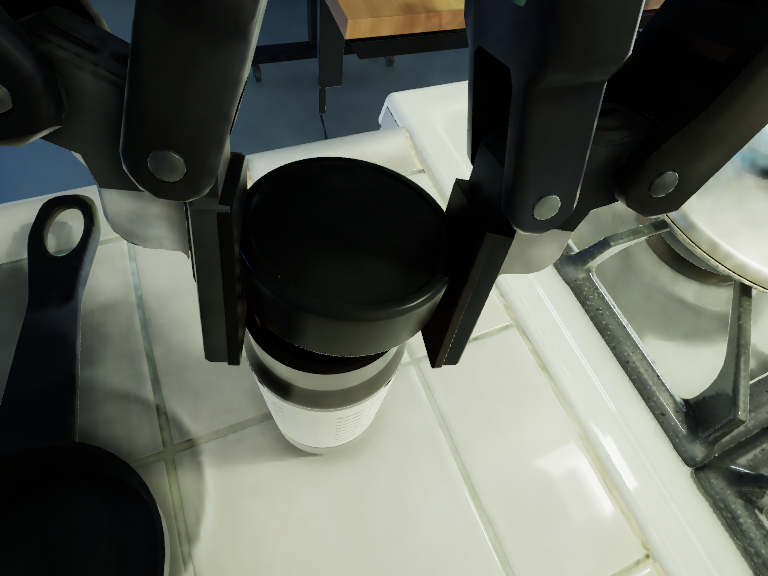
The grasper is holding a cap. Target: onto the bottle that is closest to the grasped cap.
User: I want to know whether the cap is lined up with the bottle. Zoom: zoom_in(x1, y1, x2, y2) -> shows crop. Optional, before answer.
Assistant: zoom_in(170, 110, 510, 450)
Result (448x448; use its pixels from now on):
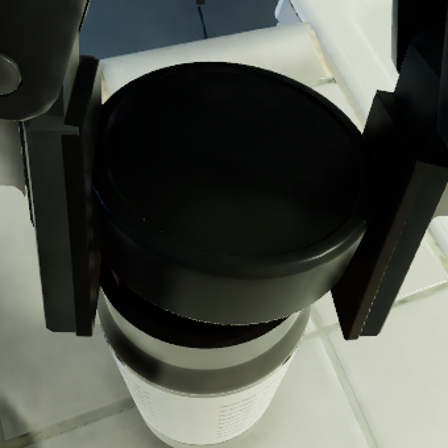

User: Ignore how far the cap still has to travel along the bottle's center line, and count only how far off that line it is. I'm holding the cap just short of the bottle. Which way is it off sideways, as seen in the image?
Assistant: Right.

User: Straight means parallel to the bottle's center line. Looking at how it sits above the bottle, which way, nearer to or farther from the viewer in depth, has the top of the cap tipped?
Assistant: Away from the viewer

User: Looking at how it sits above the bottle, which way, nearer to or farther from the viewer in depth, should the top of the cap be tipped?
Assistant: Toward the viewer

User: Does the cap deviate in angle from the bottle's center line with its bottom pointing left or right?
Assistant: Left

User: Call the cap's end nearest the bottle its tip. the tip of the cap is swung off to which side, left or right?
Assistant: left

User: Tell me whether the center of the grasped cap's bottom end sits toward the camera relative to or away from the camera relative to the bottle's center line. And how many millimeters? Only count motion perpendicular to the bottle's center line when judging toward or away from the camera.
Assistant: 2.6 mm away

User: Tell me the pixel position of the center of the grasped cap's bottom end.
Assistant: (227, 208)

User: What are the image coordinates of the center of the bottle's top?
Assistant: (208, 239)

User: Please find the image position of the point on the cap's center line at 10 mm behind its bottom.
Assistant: (236, 167)

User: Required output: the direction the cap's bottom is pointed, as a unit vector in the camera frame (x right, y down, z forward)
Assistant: [-0.20, 0.60, 0.77]

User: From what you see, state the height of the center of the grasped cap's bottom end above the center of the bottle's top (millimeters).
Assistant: 6.5

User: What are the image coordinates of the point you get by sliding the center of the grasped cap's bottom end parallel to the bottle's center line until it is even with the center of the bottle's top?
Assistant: (226, 227)
